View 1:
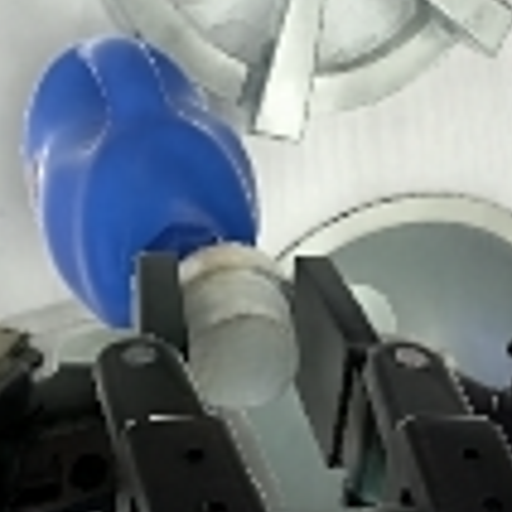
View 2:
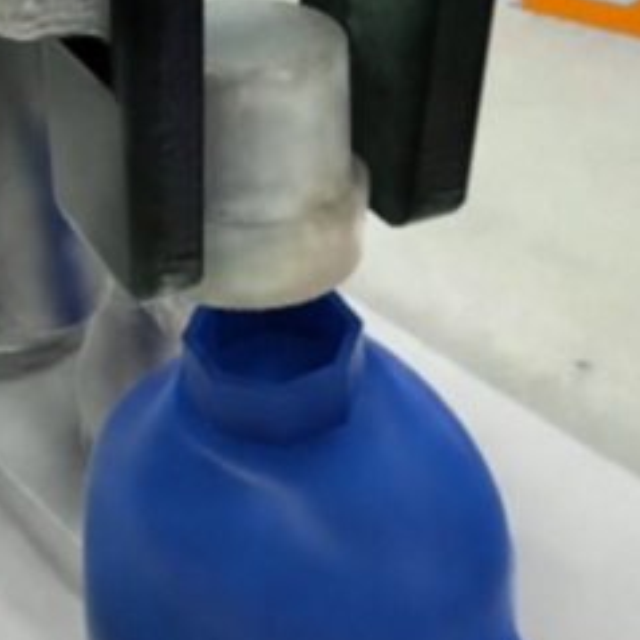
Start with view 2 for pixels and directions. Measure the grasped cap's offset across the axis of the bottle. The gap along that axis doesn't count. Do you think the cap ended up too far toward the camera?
Yes
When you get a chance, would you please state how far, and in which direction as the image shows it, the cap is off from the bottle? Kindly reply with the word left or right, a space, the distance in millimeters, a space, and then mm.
left 2.5 mm
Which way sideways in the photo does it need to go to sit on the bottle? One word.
right
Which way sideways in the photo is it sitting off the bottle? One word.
left
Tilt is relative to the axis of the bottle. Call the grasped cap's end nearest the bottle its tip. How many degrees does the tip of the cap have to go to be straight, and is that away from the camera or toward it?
6°, away from the camera
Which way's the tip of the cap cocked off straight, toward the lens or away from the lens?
Toward
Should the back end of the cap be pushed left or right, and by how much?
Left, 6°
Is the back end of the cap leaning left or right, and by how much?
Right, 6°
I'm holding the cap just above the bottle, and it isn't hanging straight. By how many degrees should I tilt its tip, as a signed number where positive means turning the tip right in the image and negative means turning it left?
6°
